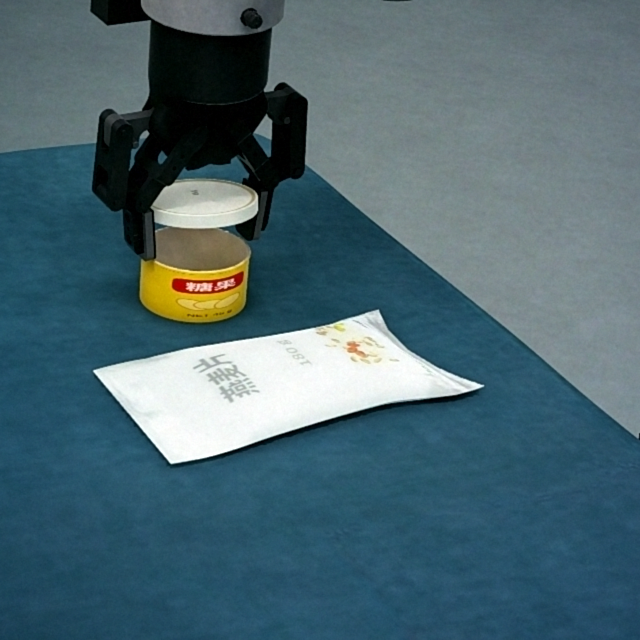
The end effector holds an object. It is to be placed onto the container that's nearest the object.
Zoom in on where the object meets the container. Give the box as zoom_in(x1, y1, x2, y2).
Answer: zoom_in(70, 130, 250, 310)
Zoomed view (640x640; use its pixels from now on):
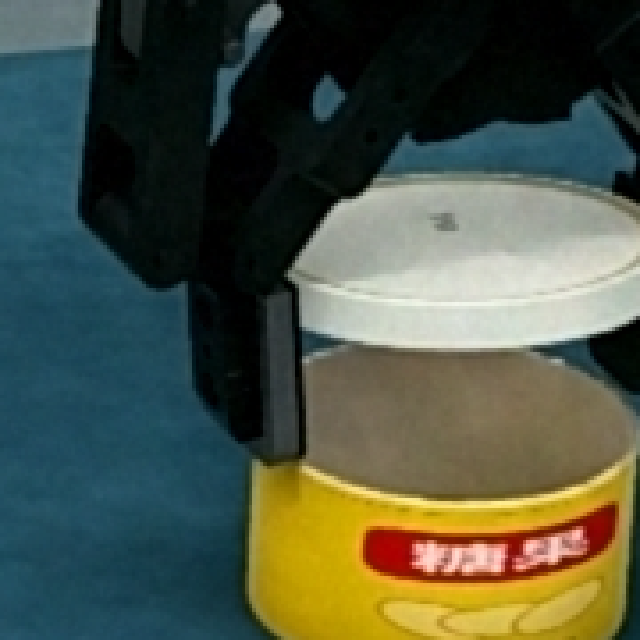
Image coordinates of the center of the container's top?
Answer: (447, 418)
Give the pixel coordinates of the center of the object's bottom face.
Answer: (461, 282)
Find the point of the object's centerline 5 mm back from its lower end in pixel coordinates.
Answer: (460, 256)
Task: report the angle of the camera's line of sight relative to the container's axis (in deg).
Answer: 64°
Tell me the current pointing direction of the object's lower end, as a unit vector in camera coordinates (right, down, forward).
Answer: [-0.01, 0.93, 0.37]
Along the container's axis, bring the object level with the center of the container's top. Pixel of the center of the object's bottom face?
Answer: (452, 420)
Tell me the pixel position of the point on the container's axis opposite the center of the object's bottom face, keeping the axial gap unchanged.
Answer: (456, 281)
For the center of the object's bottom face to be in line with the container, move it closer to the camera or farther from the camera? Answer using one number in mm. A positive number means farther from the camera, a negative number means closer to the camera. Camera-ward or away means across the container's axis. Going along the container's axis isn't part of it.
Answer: 0.6
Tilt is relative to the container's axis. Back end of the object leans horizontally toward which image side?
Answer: Left
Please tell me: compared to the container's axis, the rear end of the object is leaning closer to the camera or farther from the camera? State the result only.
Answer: farther
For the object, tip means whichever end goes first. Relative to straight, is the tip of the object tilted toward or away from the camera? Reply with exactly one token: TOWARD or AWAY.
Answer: TOWARD
